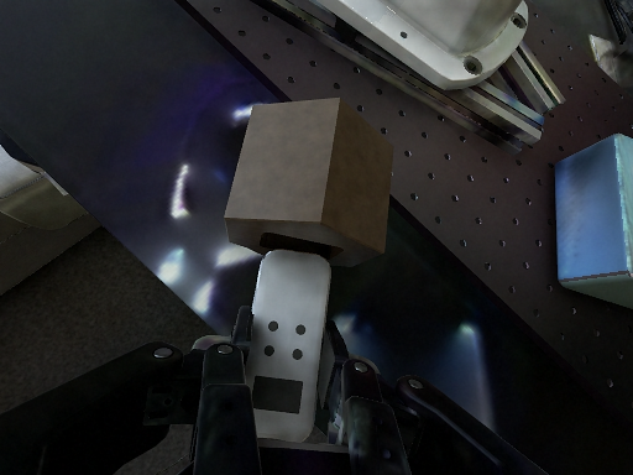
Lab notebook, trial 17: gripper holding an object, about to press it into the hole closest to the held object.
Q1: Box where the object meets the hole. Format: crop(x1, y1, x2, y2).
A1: crop(120, 125, 470, 475)
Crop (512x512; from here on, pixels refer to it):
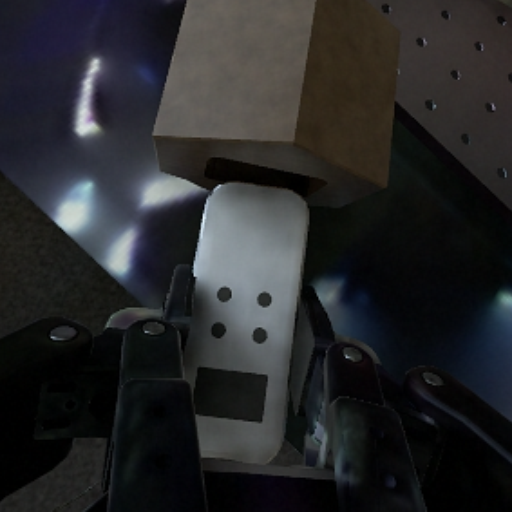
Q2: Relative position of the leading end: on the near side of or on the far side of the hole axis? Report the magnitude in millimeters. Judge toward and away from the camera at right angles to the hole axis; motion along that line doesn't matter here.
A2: Unclear from this view: probably between 9 mm to the far side and 20 mm to the far side. A closer look or another angle would help.
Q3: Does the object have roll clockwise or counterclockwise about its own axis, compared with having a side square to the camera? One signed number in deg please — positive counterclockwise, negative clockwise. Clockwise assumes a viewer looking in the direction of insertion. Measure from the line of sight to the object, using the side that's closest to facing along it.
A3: 0
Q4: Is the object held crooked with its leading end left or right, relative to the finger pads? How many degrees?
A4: left, 1°
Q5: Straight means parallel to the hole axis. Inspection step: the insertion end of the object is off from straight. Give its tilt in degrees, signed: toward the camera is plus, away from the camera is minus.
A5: -2°
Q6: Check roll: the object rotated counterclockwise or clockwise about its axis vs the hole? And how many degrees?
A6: counterclockwise, 9°
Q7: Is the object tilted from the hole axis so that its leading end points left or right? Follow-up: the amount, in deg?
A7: left, 1°
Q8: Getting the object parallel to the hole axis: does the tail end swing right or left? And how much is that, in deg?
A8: left, 1°
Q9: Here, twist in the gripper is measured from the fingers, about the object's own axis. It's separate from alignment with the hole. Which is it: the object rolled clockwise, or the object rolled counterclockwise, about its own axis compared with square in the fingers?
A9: counterclockwise
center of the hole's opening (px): (262, 179)
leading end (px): (260, 192)
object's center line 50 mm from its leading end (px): (237, 343)
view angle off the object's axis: 76°
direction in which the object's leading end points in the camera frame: [0.13, -0.94, 0.31]
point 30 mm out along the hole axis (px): (246, 271)
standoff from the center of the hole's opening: 2 mm
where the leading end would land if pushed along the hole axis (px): (261, 186)
